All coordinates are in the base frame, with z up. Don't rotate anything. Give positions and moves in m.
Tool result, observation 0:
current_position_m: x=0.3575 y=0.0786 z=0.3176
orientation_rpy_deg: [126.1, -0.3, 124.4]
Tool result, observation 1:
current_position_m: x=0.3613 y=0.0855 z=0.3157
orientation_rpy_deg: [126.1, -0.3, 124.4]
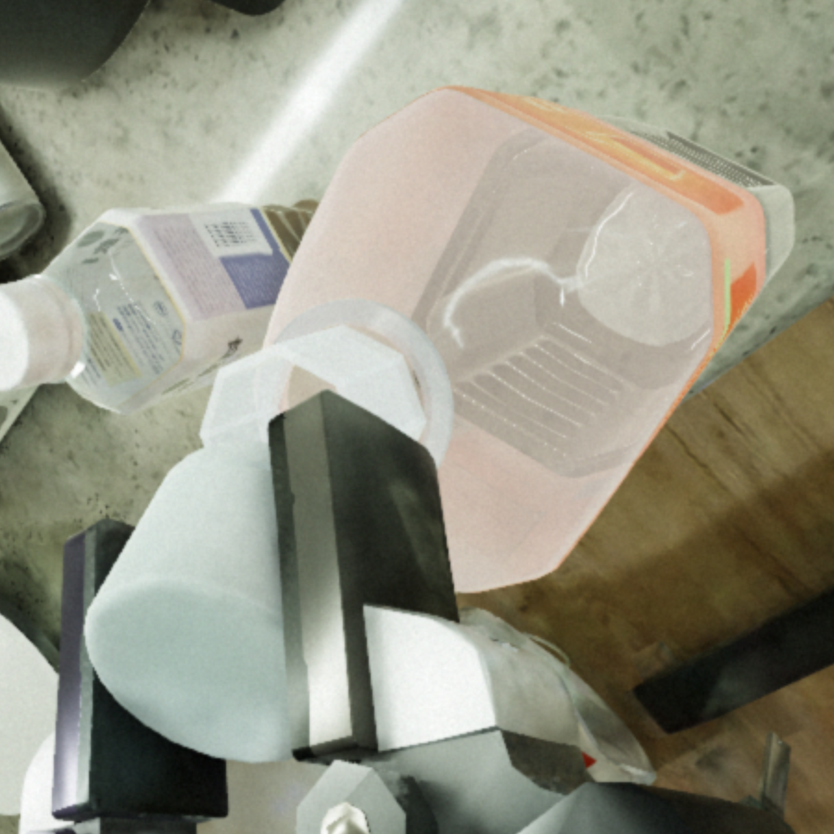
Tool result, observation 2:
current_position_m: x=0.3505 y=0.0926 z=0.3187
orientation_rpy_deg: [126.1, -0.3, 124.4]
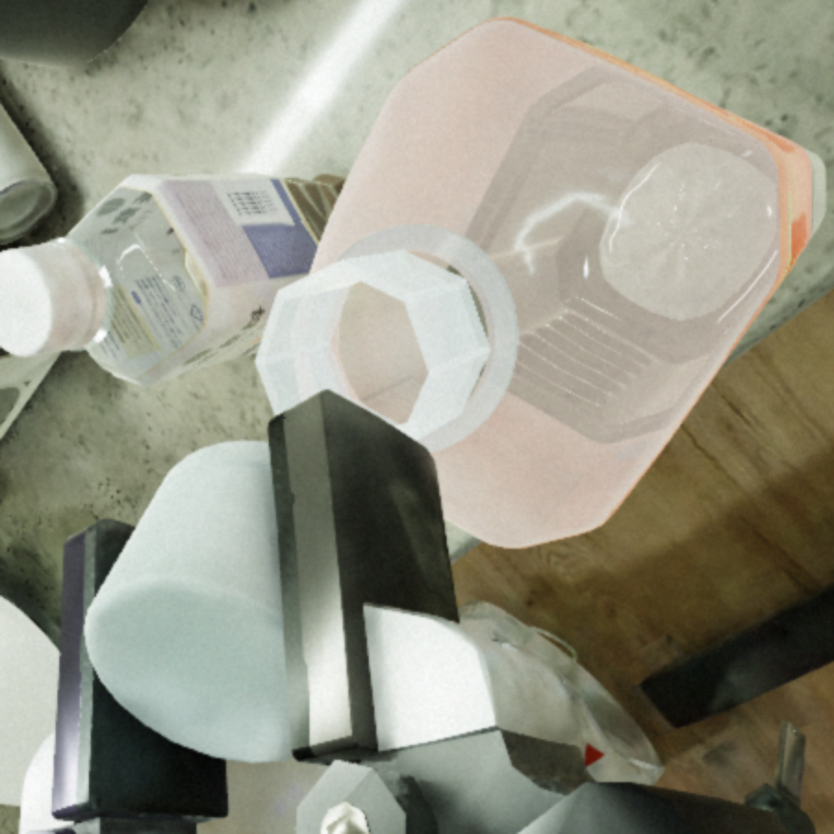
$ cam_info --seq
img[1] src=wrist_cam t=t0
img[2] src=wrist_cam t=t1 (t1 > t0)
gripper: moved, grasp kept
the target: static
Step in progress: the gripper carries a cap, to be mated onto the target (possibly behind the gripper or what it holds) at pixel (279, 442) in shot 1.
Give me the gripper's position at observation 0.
x=0.3575 y=0.0786 z=0.3176
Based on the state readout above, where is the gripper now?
x=0.3505 y=0.0926 z=0.3187
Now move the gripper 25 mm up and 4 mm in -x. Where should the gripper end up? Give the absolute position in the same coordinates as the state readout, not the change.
x=0.3465 y=0.0926 z=0.3437
